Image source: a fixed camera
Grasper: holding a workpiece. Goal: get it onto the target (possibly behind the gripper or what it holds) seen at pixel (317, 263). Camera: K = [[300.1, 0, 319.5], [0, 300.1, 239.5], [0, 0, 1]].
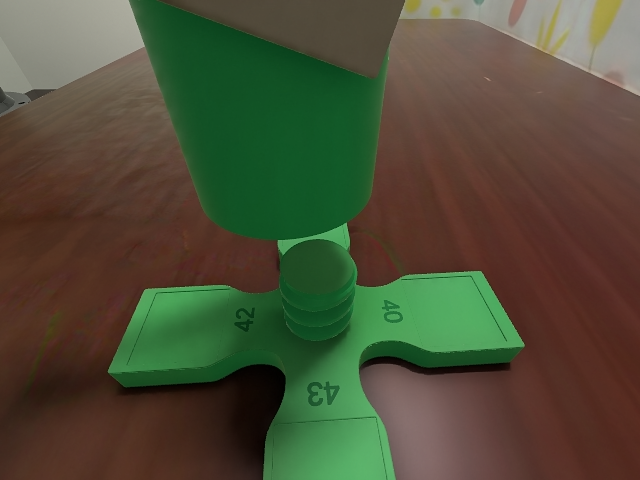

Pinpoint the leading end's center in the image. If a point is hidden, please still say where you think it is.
(287, 182)

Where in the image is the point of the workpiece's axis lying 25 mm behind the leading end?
(275, 70)

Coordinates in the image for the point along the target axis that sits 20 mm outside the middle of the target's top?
(315, 209)

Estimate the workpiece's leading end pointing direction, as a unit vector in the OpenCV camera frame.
[0.01, 0.73, 0.68]

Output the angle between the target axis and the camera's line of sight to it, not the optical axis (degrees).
42°

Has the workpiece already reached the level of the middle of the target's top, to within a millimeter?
no

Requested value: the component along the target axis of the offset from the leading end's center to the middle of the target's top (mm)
24.5 mm

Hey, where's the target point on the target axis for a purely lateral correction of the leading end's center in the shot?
(315, 194)

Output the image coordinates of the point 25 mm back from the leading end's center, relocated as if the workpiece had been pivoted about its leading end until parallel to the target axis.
(275, 70)

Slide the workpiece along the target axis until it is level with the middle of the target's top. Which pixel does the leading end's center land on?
(294, 251)

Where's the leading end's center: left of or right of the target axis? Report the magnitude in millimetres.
left, 6.6 mm

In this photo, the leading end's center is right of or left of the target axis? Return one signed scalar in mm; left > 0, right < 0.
6.6

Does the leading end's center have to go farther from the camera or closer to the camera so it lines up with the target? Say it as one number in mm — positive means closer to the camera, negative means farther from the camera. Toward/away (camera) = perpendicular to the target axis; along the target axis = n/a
5.9
